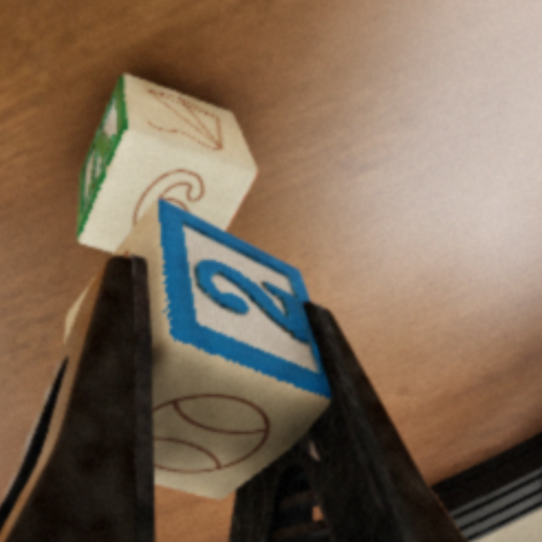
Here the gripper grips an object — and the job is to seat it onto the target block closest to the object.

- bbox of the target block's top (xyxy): [74, 124, 261, 279]
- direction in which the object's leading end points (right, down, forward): [-0.10, -0.56, 0.82]
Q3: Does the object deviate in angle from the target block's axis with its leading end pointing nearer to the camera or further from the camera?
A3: nearer
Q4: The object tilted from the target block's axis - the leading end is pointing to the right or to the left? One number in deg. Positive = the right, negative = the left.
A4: +2.1
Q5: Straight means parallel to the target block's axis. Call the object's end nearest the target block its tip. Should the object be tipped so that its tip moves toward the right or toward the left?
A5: Its tip should move toward the left.
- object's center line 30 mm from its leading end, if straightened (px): (207, 431)
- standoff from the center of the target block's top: 27.1 mm
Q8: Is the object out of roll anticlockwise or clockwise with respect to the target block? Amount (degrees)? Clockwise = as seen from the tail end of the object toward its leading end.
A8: clockwise, 10.6°
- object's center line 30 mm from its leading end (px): (200, 435)
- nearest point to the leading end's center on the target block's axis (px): (180, 293)
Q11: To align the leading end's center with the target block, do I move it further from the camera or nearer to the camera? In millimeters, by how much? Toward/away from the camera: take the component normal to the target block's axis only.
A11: further, 0.3 mm
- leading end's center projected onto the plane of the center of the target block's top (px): (167, 207)
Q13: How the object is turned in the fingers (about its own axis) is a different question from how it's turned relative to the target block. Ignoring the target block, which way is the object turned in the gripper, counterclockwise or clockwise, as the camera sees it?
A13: It's turned clockwise in the gripper.
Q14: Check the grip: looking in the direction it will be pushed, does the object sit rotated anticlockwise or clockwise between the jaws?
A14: It sits rotated clockwise between the jaws.
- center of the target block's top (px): (166, 208)
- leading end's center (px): (182, 292)
